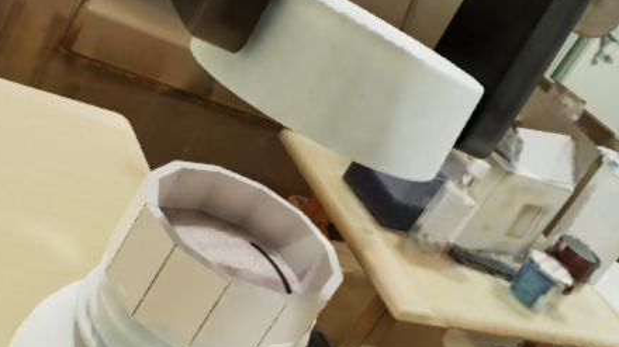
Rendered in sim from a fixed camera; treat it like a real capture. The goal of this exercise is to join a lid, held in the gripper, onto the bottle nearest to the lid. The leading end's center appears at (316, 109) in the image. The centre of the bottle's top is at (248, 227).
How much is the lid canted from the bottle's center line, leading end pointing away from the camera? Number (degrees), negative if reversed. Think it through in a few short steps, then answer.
If it were straight, the lid would be seen about 74° from end-on
It's seen about 79° from end-on
Its rear end leans 79 - 74 = 5° away from the camera, so its leading end points toward the camera
Answer: -5

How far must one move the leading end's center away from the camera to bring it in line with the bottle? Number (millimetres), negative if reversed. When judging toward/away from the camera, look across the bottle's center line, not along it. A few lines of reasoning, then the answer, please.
Leading end at (316, 109), bottle at (248, 227)
Gap along the axis ≈ 25.4 mm
Pushed straight on, it lands at (239, 229)
Its miss has a component of 6.0 px toward the camera
Scale that way ≈ 2.65 px/mm
Offset = 6.0 / 2.65 = 2.3 mm
Answer: +2.3

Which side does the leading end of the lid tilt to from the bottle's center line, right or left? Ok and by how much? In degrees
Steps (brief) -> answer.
Leading end at (316, 109)
10 mm back along its center line: (346, 56)
If it were straight, that would be at (348, 58)
The difference has a component of 3.4 px left
At about 6.3 px/mm, that's 3.4 / 6.3 = 0.5 mm
Its rear end leans asin(0.5 / 10) = 3° that way, so its leading end points right
Answer: 3° right
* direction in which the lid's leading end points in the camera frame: [-0.50, 0.85, 0.16]
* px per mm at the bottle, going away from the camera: 2.6
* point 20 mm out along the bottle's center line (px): (307, 135)
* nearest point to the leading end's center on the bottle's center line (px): (324, 109)
